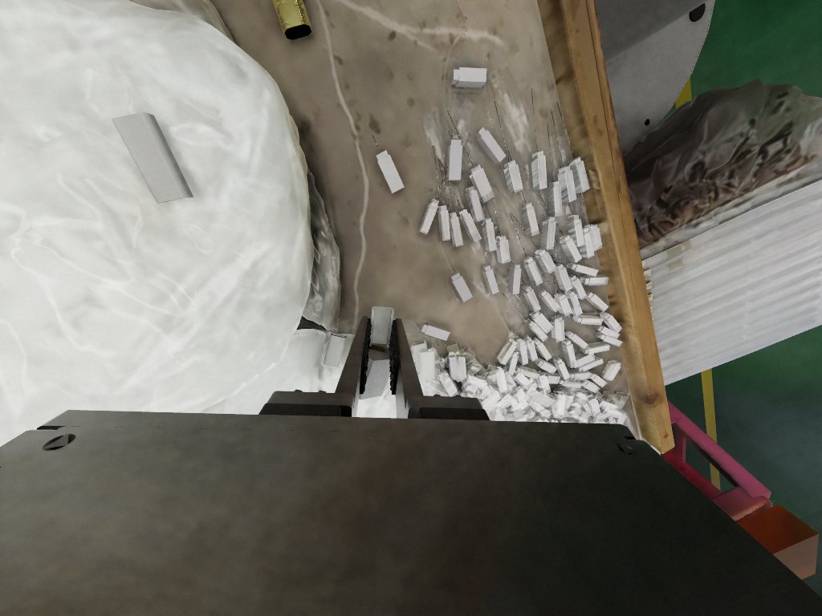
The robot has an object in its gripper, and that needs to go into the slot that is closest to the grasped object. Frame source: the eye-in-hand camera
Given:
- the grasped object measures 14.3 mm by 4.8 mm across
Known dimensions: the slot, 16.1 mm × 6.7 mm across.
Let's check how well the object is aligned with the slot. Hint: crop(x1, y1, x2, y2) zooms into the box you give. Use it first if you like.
crop(320, 300, 420, 400)
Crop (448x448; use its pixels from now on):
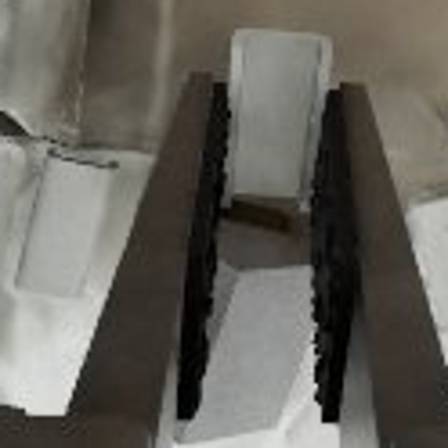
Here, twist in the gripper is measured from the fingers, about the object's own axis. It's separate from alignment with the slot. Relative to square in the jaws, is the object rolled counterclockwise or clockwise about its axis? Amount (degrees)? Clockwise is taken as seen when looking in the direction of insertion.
0.0 degrees
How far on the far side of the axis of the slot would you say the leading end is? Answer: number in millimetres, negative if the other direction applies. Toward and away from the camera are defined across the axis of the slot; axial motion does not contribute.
-2.2
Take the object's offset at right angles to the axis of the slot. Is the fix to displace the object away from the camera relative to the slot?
Yes
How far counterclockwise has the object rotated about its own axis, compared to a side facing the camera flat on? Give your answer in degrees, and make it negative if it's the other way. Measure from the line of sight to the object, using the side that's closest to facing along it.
2.0
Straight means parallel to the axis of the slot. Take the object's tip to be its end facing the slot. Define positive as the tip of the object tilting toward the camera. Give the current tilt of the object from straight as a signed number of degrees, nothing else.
-17.0
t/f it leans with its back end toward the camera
true
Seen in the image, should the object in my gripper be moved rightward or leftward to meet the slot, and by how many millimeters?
Leftward, 2.9 mm
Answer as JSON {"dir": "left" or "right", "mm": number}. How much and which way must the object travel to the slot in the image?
{"dir": "left", "mm": 2.9}
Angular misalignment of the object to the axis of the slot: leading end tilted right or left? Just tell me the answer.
Right
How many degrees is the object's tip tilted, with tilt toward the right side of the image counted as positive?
9.5°
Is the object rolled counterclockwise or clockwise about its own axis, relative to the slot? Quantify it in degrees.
Counterclockwise, 0.4 degrees
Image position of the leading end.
[265, 199]
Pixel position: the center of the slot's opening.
[242, 212]
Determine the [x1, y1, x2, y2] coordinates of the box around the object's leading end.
[220, 186, 310, 212]
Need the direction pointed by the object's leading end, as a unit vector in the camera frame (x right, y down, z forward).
[-0.15, 0.81, 0.57]
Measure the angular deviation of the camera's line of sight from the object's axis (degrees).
46.5 degrees
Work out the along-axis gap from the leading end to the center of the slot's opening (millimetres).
4.7 mm
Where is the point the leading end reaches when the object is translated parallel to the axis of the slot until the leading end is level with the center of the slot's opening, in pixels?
[257, 223]
